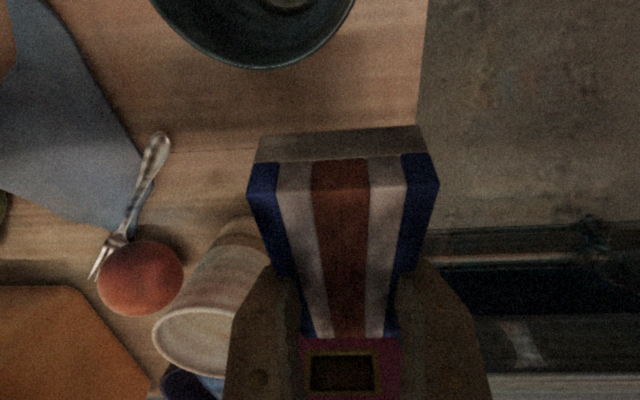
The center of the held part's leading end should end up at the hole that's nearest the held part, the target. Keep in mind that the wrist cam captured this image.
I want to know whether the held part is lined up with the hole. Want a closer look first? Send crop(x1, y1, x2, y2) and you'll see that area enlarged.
crop(150, 50, 500, 400)
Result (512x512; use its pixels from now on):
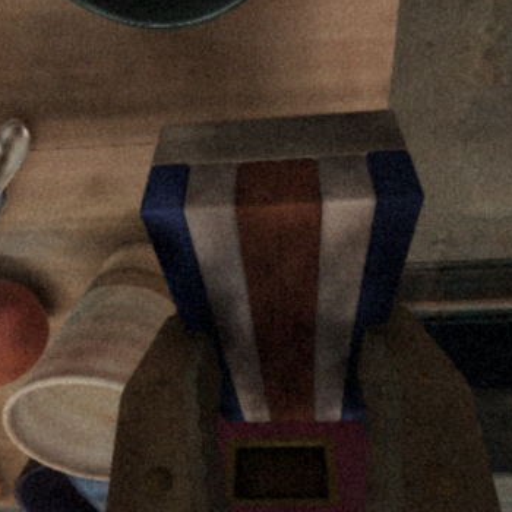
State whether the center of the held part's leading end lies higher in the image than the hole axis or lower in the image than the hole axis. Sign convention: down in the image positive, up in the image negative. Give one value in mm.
-1
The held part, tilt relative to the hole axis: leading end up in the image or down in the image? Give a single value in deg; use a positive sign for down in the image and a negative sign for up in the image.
0
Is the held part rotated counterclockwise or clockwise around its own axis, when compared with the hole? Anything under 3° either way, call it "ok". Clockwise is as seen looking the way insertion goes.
ok
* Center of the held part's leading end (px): (290, 384)
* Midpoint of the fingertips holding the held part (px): (285, 297)
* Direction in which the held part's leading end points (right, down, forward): [0.09, 0.68, 0.73]
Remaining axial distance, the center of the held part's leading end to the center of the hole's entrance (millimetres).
Unclear from nearly end-on: probably 110 to 144 mm. A side view would help.
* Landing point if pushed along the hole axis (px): (296, 466)
